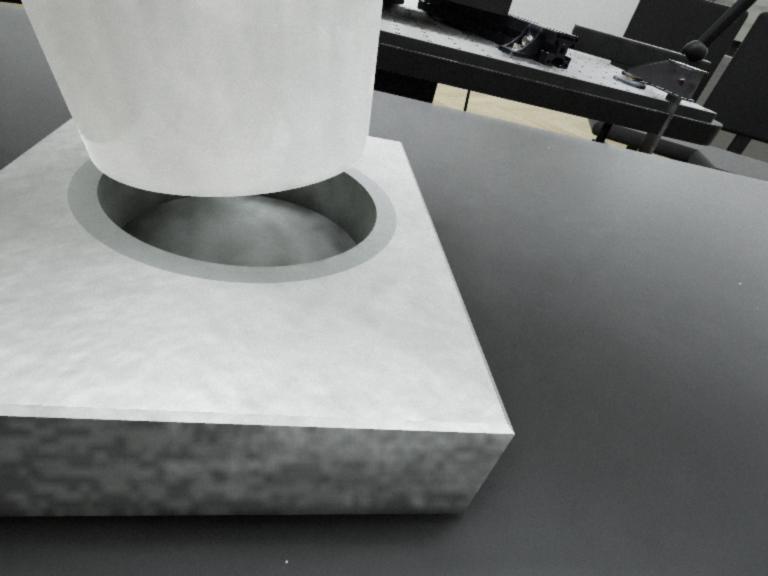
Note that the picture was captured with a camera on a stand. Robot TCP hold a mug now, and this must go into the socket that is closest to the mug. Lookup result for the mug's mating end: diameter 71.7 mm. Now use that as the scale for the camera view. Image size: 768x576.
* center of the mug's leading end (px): [238, 144]
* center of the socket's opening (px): [249, 190]
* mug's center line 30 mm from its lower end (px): [220, 13]
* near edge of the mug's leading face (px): [233, 199]
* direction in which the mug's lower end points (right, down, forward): [-0.05, 0.81, 0.59]
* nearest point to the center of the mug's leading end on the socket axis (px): [251, 149]
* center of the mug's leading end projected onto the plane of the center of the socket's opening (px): [237, 185]
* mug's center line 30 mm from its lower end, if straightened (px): [242, 17]

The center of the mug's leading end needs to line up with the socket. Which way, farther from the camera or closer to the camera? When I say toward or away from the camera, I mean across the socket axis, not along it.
closer

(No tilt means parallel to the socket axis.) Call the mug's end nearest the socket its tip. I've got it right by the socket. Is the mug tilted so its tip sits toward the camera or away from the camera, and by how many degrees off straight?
Tip toward the camera, 3°

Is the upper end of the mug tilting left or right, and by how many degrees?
Left, 9 degrees

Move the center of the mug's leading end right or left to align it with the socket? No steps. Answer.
right

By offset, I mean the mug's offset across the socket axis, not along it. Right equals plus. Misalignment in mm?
-3 mm
